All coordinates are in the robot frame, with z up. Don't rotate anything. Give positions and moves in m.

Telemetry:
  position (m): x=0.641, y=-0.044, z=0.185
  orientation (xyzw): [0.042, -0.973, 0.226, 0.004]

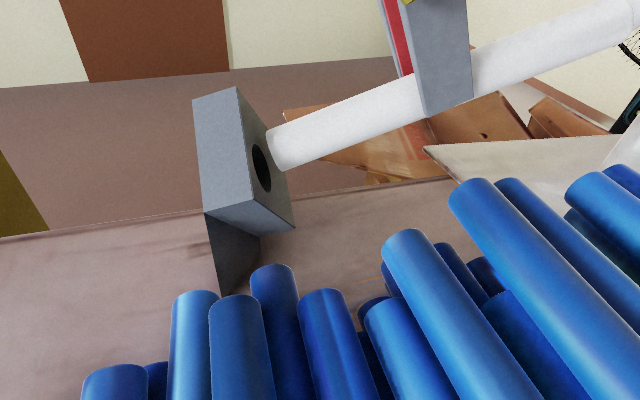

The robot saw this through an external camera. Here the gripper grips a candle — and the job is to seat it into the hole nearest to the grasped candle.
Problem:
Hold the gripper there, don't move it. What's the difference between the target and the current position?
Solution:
x=0.000, y=0.000, z=0.000
